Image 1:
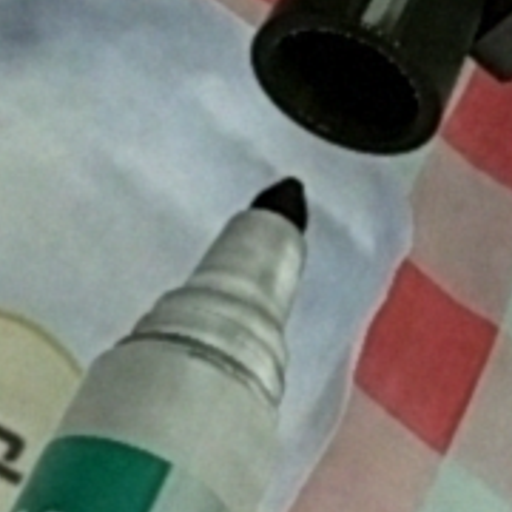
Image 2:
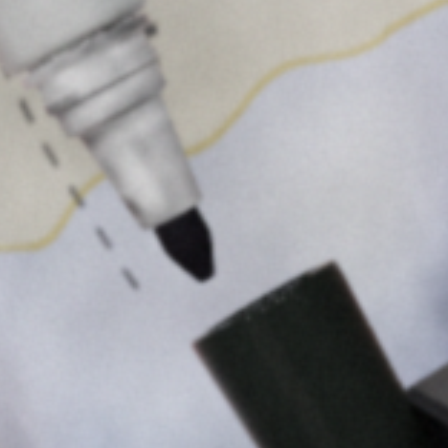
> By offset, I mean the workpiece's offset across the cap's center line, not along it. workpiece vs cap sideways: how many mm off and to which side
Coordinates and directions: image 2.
3.5 mm, left
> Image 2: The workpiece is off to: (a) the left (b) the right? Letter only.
a
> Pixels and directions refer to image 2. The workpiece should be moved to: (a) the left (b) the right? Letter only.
b
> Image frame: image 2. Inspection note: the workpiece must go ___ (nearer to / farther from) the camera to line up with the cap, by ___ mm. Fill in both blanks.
Nearer to, 9.2 mm
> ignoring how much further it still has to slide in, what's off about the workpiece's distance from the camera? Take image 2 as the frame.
it's too far
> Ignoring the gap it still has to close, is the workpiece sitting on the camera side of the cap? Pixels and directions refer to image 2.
No
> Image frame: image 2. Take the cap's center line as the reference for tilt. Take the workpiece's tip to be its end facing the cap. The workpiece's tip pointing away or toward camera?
away
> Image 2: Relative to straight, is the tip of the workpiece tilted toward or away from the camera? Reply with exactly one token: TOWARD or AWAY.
AWAY
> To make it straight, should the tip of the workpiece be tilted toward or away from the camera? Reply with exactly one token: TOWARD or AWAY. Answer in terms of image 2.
TOWARD
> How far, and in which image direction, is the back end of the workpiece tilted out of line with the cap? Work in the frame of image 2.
2.5° to the right
